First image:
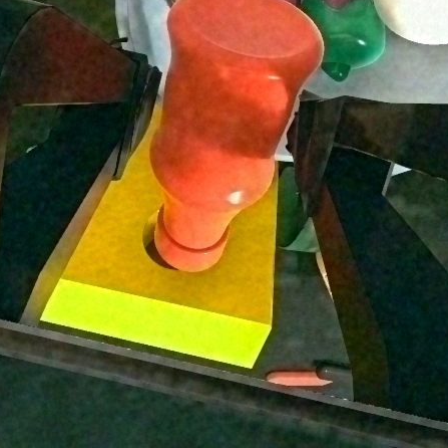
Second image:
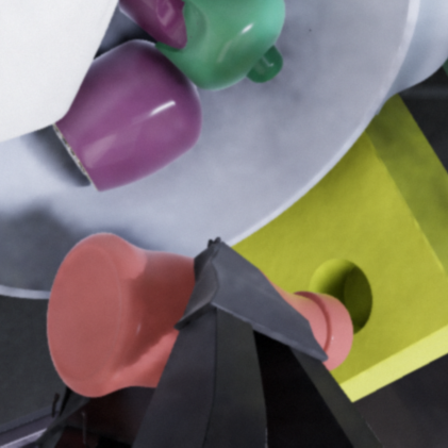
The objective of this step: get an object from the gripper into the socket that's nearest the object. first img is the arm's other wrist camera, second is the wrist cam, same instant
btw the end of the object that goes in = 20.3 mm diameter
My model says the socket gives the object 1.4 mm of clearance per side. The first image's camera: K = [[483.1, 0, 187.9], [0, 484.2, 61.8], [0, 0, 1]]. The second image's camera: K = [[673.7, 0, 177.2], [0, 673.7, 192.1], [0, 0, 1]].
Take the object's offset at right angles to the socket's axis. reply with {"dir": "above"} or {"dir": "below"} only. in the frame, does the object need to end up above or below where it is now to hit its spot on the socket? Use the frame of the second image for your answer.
{"dir": "above"}
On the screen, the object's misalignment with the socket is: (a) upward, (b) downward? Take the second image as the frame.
(b) downward
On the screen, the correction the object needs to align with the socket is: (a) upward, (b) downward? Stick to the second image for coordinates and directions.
(a) upward
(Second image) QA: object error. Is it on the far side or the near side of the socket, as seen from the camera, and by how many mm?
Near side, 8.8 mm
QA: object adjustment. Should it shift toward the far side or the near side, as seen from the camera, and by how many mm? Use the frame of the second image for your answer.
Far side, 8.8 mm
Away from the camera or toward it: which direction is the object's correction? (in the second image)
Away from the camera.
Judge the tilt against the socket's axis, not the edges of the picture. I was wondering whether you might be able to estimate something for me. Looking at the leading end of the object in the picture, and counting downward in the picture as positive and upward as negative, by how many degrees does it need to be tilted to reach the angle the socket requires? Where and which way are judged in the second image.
-7°
